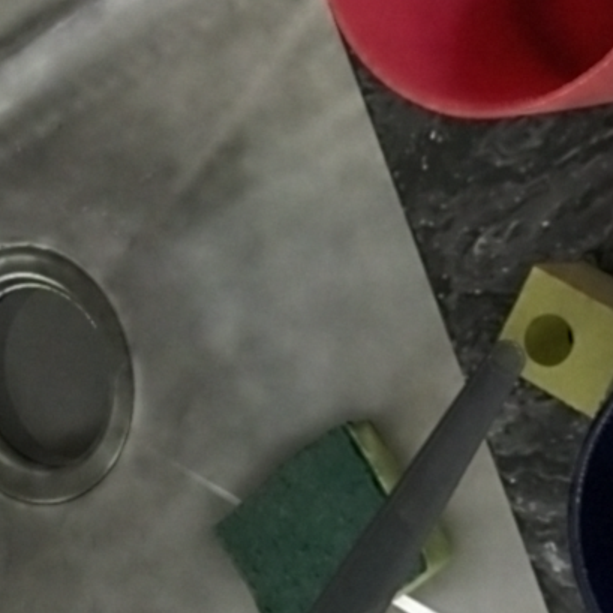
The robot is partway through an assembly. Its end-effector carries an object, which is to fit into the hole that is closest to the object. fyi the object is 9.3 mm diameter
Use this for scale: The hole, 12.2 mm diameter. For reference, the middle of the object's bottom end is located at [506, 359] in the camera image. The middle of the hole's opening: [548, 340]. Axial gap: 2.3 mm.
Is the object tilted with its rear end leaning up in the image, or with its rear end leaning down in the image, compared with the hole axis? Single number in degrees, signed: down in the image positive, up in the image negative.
11
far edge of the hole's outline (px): [524, 344]
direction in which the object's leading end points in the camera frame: [0.23, -0.40, 0.89]
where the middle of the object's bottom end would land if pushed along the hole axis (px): [509, 358]
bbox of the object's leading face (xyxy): [486, 339, 525, 378]
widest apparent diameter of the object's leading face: 39 px
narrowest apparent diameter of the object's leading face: 39 px
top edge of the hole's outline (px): [544, 313]

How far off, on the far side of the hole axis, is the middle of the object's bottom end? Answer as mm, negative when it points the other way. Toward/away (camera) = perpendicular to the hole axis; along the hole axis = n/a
10

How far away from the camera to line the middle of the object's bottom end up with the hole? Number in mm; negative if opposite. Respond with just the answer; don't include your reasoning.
-10
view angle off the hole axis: 21°

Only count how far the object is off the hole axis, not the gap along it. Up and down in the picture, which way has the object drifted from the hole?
Down

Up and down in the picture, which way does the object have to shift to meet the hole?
Up

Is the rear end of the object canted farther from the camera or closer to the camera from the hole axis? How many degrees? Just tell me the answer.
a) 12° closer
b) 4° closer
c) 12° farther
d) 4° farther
a

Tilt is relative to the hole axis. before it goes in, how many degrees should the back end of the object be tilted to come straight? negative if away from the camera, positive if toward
-12°
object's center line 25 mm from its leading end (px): [490, 384]
